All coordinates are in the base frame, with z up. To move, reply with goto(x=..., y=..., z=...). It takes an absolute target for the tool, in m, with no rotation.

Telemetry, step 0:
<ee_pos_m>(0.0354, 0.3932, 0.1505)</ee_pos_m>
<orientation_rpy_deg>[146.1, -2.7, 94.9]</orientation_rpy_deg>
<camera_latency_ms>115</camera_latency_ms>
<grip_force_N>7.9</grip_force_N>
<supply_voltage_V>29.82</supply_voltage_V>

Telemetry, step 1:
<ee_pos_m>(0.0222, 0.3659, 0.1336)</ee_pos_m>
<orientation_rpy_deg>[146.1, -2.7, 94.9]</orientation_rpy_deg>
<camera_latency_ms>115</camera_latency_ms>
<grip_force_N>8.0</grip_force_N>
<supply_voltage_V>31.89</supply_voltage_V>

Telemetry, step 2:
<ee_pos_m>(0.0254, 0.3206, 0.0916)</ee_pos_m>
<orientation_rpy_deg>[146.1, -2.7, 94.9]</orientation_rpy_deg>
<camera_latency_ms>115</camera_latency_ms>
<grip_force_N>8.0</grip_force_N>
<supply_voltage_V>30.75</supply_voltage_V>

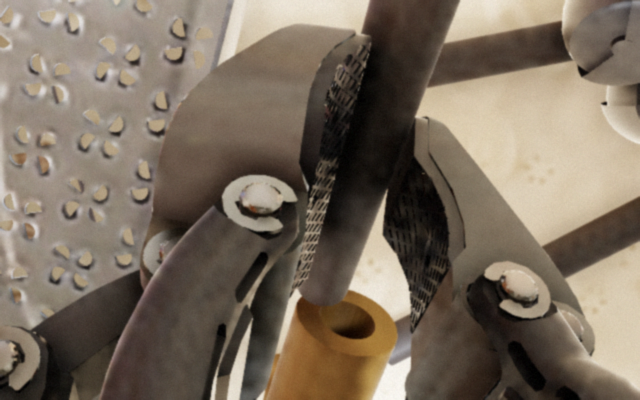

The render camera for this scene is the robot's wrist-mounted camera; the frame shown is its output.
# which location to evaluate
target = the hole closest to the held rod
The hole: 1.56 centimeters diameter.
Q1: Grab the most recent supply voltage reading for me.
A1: 30.75 V

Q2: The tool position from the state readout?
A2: (0.0254, 0.3206, 0.0916)

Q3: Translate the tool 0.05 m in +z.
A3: goto(x=0.0254, y=0.3206, z=0.1416)
